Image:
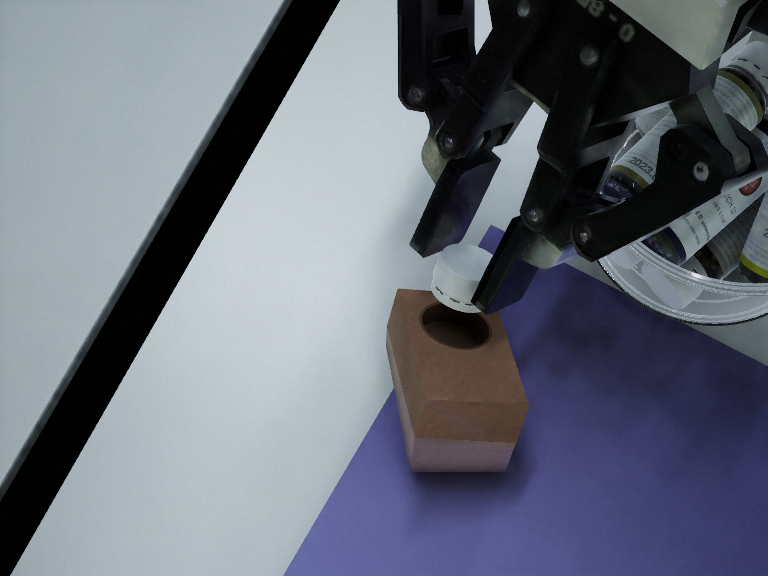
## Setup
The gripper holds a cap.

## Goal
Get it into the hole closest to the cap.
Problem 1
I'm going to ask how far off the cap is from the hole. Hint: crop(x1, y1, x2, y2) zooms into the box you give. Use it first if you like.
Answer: crop(390, 240, 520, 370)
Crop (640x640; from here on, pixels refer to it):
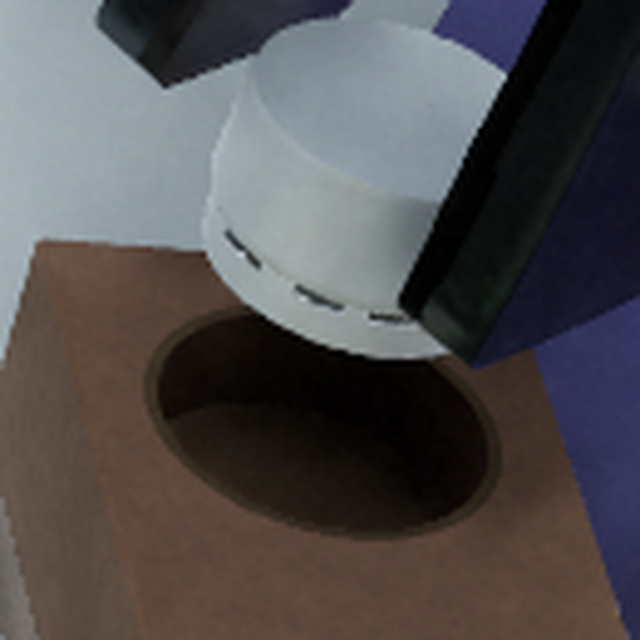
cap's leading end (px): (347, 266)
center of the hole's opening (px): (323, 420)
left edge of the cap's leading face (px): (202, 216)
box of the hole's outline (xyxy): [157, 313, 488, 530]
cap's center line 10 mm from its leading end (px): (389, 148)
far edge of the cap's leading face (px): (371, 188)
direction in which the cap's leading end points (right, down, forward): [-0.26, 0.79, 0.55]
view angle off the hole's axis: 54°
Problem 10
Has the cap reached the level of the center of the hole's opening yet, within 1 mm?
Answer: no
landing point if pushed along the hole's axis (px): (300, 415)
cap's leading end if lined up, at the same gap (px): (370, 271)
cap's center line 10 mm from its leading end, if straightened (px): (383, 150)
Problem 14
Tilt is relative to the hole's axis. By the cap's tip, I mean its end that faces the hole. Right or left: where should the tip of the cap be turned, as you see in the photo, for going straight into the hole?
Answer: right
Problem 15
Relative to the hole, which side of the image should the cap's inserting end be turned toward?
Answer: Right
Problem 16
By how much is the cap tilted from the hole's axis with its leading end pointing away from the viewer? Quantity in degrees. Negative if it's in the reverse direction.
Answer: -3
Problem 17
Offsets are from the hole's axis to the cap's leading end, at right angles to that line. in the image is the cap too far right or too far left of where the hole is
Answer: too far left
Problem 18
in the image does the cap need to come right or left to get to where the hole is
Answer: right
